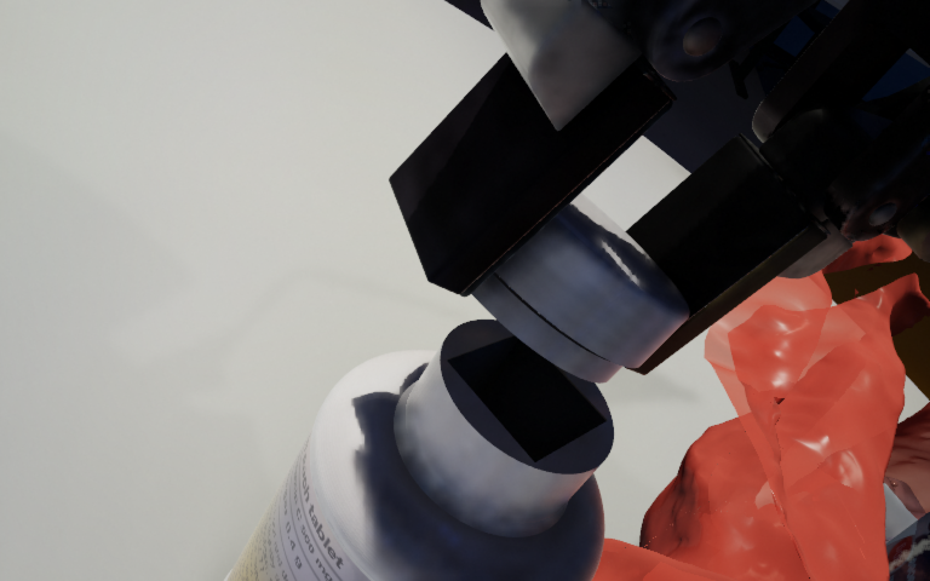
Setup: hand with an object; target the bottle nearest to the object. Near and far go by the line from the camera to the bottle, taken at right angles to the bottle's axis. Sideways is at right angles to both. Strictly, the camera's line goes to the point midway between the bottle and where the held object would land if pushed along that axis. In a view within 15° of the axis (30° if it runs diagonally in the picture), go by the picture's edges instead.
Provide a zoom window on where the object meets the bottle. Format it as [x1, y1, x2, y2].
[320, 170, 720, 570]
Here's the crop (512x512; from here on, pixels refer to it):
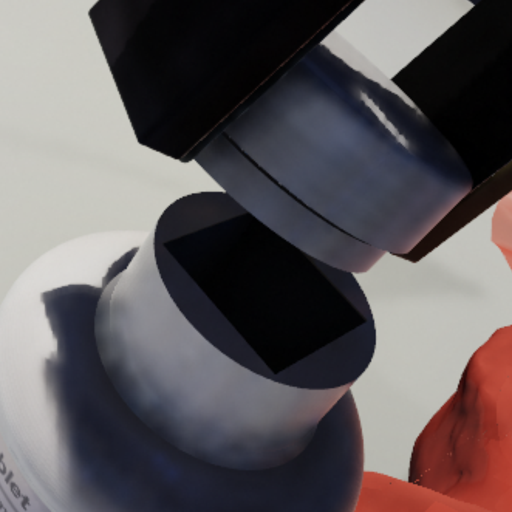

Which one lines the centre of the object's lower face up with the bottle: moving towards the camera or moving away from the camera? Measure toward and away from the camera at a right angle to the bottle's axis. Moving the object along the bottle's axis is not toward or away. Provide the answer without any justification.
towards

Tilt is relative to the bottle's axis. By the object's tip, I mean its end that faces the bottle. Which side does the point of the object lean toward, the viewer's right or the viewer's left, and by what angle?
The viewer's left, 7°

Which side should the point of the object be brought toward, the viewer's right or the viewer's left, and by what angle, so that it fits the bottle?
The viewer's right, 7°

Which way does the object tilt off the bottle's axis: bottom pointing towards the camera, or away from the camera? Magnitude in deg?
towards, 16 deg

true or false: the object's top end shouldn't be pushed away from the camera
true

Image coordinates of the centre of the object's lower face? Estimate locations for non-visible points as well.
[261, 163]

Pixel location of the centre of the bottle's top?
[267, 283]

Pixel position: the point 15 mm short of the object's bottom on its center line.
[344, 71]

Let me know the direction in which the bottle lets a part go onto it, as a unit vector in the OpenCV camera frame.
[-0.45, 0.71, 0.54]

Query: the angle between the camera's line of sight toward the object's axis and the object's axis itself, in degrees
75 deg

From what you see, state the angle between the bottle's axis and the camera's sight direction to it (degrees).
54 deg

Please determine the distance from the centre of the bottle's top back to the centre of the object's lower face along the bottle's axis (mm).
12 mm

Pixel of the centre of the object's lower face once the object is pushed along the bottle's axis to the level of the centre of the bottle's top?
[213, 231]

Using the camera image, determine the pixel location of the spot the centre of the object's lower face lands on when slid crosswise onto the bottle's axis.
[319, 216]

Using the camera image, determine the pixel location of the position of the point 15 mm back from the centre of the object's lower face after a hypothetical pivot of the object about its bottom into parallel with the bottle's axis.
[325, 70]
